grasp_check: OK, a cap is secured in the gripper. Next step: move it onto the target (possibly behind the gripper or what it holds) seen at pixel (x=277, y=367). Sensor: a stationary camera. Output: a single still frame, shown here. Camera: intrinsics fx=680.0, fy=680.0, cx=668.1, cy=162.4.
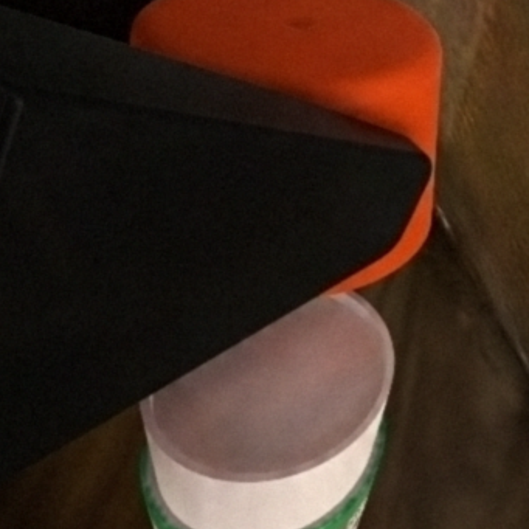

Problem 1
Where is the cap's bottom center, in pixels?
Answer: (307, 217)
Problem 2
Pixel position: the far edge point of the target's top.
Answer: (285, 272)
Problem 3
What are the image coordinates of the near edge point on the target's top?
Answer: (267, 482)
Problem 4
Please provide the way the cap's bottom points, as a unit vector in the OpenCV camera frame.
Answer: [-0.24, 0.82, 0.52]
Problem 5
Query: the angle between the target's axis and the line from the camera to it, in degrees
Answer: 26
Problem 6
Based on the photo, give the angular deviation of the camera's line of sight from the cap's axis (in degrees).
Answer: 51
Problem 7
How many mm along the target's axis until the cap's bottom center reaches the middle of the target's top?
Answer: 7 mm
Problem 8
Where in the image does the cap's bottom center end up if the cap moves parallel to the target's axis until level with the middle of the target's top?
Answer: (304, 253)
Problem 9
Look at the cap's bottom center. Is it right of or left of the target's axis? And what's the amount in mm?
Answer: 2 mm right
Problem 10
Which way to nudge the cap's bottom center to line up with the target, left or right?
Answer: Left
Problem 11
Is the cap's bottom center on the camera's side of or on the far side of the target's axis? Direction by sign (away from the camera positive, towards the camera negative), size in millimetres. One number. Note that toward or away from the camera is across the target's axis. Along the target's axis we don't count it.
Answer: +14
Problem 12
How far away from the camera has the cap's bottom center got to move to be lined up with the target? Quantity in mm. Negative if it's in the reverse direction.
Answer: -14
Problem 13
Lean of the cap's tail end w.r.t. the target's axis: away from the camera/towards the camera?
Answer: Away
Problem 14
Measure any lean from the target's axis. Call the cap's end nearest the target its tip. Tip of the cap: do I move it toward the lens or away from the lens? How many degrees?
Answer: Away from the lens, 15°
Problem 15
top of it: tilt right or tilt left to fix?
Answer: right
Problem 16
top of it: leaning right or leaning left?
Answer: left
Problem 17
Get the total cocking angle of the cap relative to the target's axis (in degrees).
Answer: 16
